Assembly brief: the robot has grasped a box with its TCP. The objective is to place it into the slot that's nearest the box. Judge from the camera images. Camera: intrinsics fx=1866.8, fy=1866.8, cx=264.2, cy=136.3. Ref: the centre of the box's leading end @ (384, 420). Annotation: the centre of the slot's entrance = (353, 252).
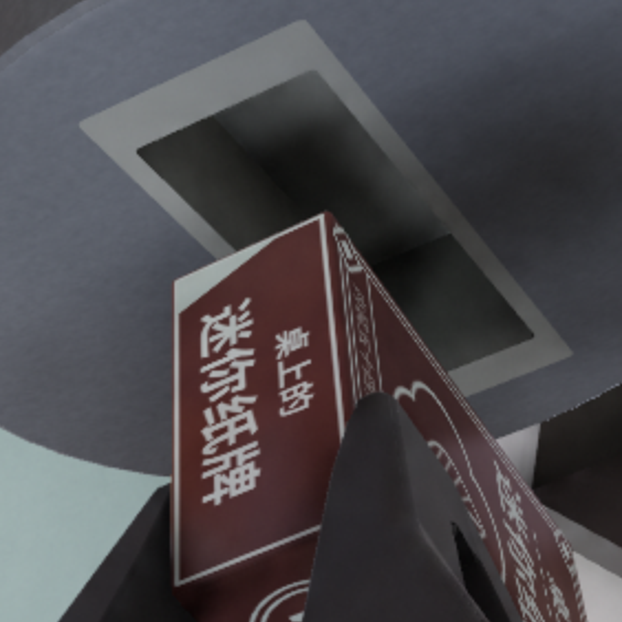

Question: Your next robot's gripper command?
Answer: Tilt the box's rear end 4° to the right and 14° away from the viewer, pivoting on its leading end. Shift the box 3.2 mm toward the viewer. Then push it straight in.
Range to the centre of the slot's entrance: 22.0 cm
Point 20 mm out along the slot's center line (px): (383, 397)
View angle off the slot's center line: 55°
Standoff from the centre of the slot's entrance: 21.0 mm
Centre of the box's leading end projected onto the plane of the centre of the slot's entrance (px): (352, 268)
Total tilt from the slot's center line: 14°
